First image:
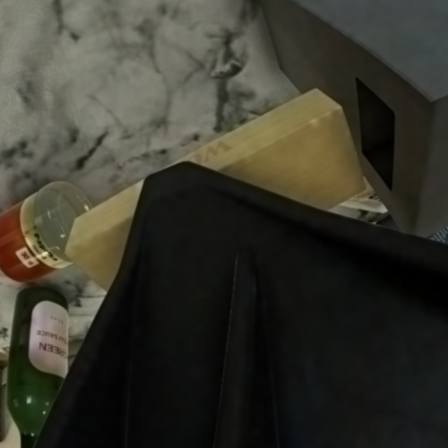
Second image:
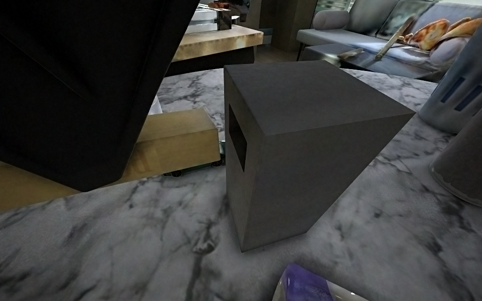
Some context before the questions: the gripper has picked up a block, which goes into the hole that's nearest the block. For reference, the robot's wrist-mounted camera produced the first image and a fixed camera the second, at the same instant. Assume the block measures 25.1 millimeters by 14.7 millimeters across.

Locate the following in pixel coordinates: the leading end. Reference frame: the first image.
x=343, y=138
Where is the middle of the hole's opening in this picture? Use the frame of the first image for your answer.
x=375, y=136
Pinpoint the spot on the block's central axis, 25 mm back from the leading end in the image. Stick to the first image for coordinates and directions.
x=255, y=184
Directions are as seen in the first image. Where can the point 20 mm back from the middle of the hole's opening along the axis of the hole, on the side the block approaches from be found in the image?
x=309, y=163
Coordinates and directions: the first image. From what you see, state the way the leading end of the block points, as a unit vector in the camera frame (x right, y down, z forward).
[0.88, -0.45, -0.15]
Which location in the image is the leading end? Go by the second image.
x=212, y=132
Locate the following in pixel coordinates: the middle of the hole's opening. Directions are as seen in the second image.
x=236, y=136
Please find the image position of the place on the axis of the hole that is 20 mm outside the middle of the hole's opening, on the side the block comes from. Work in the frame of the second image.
x=190, y=143
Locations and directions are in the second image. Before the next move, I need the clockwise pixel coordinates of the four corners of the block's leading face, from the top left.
x=204, y=107, x=218, y=128, x=221, y=160, x=207, y=134
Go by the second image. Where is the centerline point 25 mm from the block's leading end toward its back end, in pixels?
x=151, y=142
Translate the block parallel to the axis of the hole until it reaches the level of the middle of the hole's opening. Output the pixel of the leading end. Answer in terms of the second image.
x=233, y=129
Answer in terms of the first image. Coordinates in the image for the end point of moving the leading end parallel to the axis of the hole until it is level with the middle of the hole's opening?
x=376, y=124
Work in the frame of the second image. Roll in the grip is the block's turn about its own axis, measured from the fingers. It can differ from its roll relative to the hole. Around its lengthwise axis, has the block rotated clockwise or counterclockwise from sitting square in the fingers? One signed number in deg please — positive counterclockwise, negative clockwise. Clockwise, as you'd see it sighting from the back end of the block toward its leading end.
+12
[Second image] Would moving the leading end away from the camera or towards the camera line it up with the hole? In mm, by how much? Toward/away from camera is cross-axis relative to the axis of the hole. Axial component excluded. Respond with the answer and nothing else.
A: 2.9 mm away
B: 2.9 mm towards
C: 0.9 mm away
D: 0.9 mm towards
B
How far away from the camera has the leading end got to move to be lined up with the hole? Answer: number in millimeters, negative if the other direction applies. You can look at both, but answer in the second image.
-2.9
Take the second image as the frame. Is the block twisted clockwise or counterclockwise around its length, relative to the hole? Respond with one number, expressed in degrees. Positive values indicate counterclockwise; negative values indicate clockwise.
+13
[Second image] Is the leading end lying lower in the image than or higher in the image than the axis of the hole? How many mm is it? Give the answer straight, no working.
3.5 mm higher
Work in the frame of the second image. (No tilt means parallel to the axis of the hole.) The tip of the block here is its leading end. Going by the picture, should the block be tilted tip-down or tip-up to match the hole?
tip-down
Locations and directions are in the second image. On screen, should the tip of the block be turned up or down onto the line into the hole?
down
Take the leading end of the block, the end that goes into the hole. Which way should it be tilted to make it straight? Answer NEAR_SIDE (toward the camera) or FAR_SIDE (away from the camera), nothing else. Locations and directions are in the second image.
NEAR_SIDE
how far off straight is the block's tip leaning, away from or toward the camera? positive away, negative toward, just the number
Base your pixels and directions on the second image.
+5°
